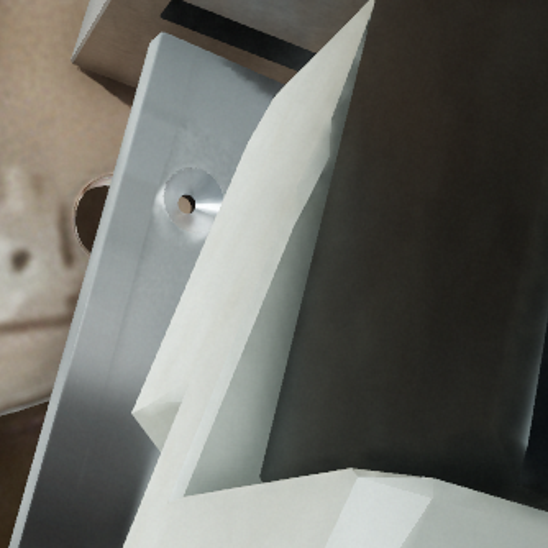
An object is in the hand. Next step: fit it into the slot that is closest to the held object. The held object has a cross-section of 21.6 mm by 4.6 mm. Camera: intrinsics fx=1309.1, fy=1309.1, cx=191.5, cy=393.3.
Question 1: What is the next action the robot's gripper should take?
Swing the object's rear end 2° left and 7° away from the camera, pivoting on its leading end. Turn it 7° counterclockwise, as seen from its rear end. Shift the object 3.1 mm right. Then slide it straight in.
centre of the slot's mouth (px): [254, 42]
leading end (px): [224, 64]
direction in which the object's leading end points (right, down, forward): [0.25, -0.95, 0.18]
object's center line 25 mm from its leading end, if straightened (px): [172, 233]
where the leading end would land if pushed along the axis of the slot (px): [234, 35]
